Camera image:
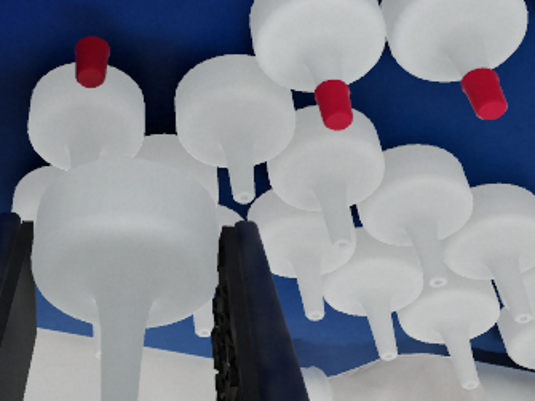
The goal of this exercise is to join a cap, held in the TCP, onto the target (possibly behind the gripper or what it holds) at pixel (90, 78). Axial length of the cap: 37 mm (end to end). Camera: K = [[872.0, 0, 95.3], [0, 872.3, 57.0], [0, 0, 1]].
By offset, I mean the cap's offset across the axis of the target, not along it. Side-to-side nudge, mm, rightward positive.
-8.5 mm

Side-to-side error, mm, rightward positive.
8.5 mm

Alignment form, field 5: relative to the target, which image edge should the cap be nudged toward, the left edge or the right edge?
Left edge

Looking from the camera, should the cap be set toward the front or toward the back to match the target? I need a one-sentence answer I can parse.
It should be set toward the back.

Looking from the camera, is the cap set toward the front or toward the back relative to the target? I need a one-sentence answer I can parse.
It is set toward the front.
